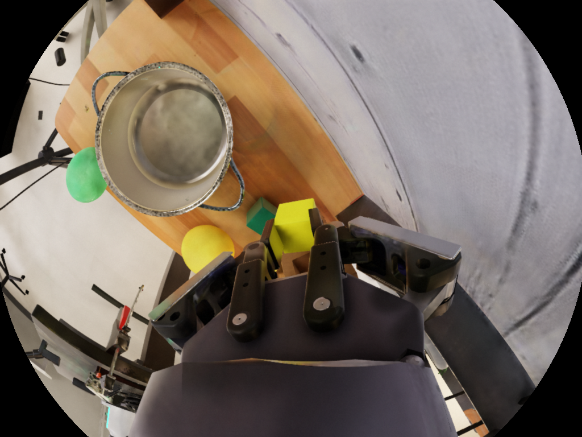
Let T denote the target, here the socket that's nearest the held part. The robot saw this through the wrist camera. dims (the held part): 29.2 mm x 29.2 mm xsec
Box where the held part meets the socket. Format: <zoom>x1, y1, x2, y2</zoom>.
<zoom>250, 200, 370, 320</zoom>
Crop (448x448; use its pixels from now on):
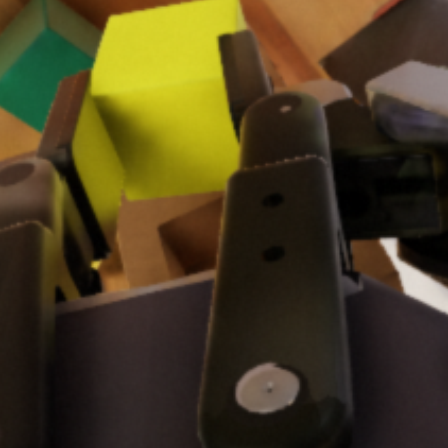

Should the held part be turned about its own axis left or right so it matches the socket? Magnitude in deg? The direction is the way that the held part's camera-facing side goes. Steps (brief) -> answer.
Across its leading end, its midline runs from [136, 157] to [263, 140]
Matched to the socket, that would run from [136, 170] to [261, 127]
So it's rolled about 18° left
Answer: right, 18°

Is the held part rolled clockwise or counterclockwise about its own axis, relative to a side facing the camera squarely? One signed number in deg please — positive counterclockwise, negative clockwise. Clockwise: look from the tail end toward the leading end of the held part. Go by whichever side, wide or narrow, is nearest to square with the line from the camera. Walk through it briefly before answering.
Across its leading end, its midline runs from [136, 157] to [263, 140]
Square to the camera, that would run from [136, 169] to [261, 128]
So it's rolled about 16° clockwise
Answer: -16

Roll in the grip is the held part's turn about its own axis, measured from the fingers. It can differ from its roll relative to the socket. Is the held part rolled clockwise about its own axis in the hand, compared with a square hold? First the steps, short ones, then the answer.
Across its leading end, its midline runs from [136, 157] to [263, 140]
Square in the fingers, that would run from [135, 164] to [263, 132]
So it's rolled about 10° clockwise
Answer: yes

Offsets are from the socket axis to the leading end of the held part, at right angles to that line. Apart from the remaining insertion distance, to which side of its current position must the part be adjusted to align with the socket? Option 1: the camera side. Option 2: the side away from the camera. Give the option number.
1

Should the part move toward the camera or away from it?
toward

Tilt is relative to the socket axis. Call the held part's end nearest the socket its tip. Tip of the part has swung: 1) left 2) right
1

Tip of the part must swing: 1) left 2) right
2

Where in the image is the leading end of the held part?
[198, 148]

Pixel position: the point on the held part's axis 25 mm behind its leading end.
[169, 58]

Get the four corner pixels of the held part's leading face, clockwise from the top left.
[144, 115], [264, 98], [262, 187], [126, 203]

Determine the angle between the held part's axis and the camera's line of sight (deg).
50°

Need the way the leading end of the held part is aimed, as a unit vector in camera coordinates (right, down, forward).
[0.27, 0.79, 0.55]

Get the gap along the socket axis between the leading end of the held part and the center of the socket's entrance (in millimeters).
18.5 mm

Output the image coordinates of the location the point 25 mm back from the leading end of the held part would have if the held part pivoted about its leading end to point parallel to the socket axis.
[154, 62]

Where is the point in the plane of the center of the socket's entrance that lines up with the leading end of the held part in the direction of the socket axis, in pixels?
[227, 203]
